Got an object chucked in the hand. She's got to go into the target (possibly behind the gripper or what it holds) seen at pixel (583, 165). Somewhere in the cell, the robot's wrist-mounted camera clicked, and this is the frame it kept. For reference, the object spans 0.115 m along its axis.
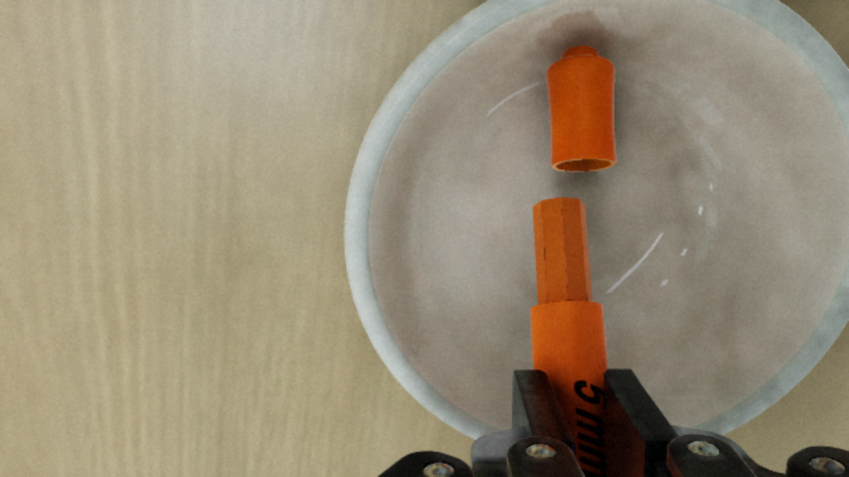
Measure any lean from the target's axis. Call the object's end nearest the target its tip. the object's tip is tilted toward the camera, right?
no
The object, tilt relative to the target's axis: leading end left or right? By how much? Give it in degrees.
left, 2 deg
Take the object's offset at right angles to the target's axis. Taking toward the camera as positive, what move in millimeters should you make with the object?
-10.3 mm
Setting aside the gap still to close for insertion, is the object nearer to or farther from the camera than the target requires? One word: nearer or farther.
nearer
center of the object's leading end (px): (558, 205)
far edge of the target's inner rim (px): (583, 170)
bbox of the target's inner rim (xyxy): [556, 159, 611, 170]
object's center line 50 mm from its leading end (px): (572, 402)
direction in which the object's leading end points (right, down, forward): [-0.01, -0.96, 0.29]
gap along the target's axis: 12.6 mm
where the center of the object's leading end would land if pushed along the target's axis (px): (557, 158)
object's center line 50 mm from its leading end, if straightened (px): (564, 400)
